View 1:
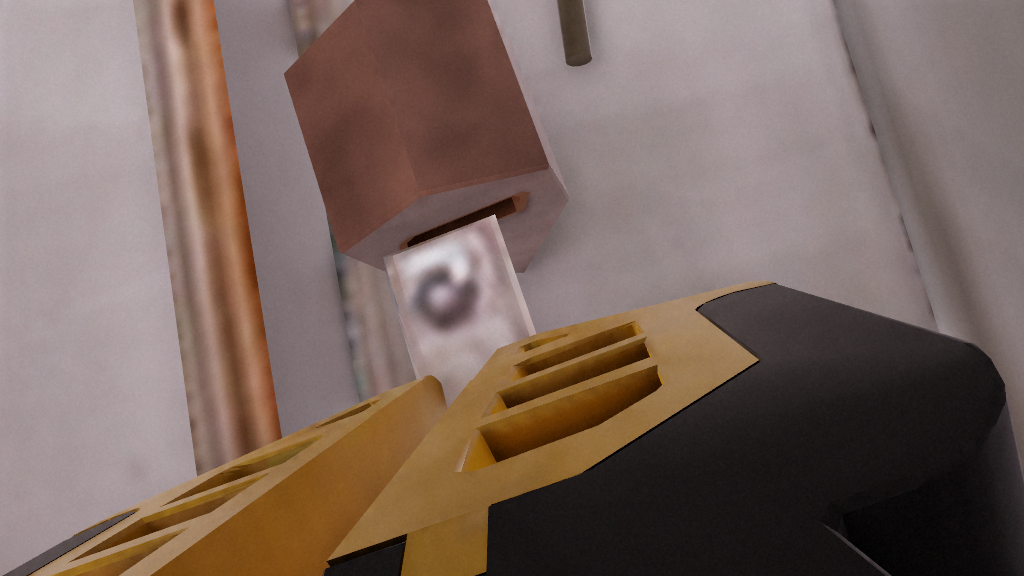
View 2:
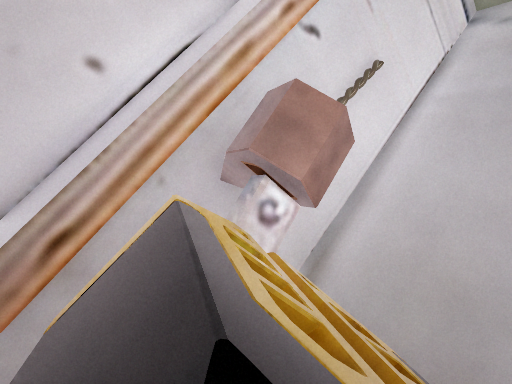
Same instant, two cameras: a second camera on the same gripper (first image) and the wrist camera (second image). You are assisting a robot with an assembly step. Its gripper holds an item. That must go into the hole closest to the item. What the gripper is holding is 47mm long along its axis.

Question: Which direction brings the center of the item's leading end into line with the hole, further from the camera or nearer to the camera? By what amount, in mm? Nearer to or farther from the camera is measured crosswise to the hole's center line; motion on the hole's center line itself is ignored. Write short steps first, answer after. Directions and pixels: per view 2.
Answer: View 2: leading end at (279, 188), hole at (269, 180)
View 1: leading end at (435, 240), hole at (461, 225)
Let g be the gap along the axis, d the offset away from view 2's camera, and s the offset to the right in view 2
s ≈ 3.7 mm
In view 2 it looks 0.6 mm out along the axis: 0.96 g + 0.29 d - 0.01 s = 0.6
In view 1 it looks -3.6 mm across the axis (right is positive): 0.61 d + 0.79 s = -3.6
Solving: g = 3.9 mm, d = -10.7 mm
Answer: 10.7 mm further
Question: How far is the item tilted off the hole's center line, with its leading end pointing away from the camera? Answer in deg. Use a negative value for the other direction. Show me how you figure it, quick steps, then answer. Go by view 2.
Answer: Leading end at (279, 188)
10 mm back along its center line: (262, 218)
If it were straight, that would be at (260, 218)
The difference has a component of 0.5 px nearer to the camera
At about 0.68 px/mm, that's 0.5 / 0.68 = 0.7 mm
Its rear end leans asin(0.7 / 10) = 4° that way, so its leading end points further from the camera
Answer: 4
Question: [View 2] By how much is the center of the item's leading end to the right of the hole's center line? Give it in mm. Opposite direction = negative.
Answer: 3.7
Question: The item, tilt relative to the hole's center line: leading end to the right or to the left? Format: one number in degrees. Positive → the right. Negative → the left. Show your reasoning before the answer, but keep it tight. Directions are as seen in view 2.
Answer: Leading end at (279, 188)
10 mm back along its center line: (262, 218)
If it were straight, that would be at (260, 218)
The difference has a component of 1.3 px to the right
At about 3.64 px/mm, that's 1.3 / 3.64 = 0.4 mm
Its rear end leans asin(0.4 / 10) = 2° that way, so its leading end points to the left
Answer: -2
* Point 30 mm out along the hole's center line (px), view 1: (533, 435)
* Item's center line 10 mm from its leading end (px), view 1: (459, 314)
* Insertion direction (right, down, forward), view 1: [-0.33, -0.92, 0.20]
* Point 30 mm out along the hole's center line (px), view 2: (217, 262)
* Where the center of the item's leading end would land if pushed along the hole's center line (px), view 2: (286, 177)
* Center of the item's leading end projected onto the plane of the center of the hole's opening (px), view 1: (426, 211)
